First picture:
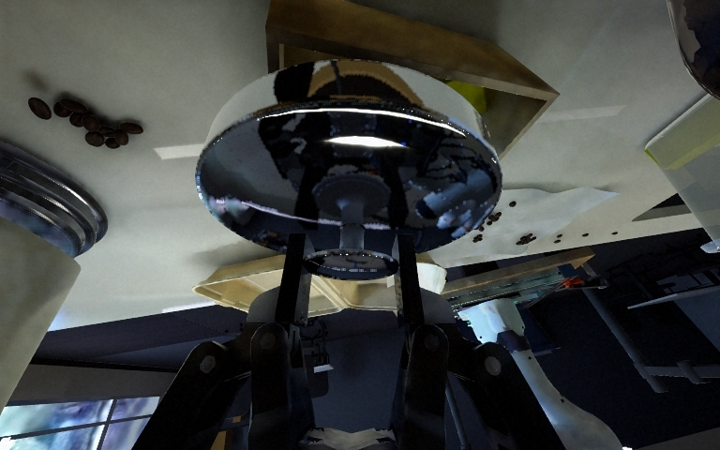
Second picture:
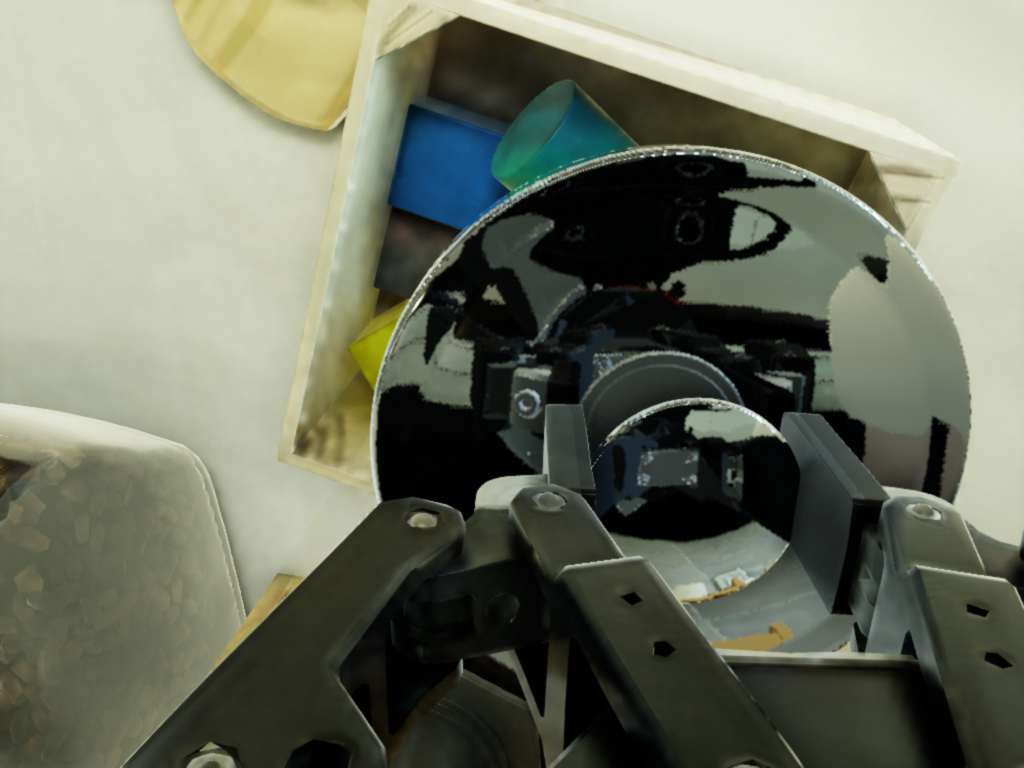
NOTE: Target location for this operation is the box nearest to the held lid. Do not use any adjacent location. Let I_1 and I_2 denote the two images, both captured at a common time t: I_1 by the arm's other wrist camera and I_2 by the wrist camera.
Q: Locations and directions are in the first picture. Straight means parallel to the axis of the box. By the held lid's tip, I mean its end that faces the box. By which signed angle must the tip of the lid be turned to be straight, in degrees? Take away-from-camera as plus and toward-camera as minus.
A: +5.8°

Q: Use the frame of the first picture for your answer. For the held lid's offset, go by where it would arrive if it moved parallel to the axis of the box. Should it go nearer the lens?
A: No

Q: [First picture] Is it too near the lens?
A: Yes

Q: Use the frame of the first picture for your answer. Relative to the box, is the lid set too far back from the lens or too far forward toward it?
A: Too far forward toward the lens, 19.6 mm.

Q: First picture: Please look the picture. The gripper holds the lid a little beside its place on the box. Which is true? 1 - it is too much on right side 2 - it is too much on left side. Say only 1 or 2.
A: 2

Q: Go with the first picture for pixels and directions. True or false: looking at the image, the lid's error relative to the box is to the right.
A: False

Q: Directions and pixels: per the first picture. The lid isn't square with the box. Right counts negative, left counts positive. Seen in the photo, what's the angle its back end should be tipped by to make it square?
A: -10.7°

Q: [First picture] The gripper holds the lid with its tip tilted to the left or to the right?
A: The tip is tilted to the right.

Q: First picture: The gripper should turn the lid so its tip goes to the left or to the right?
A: So the tip goes to the left.
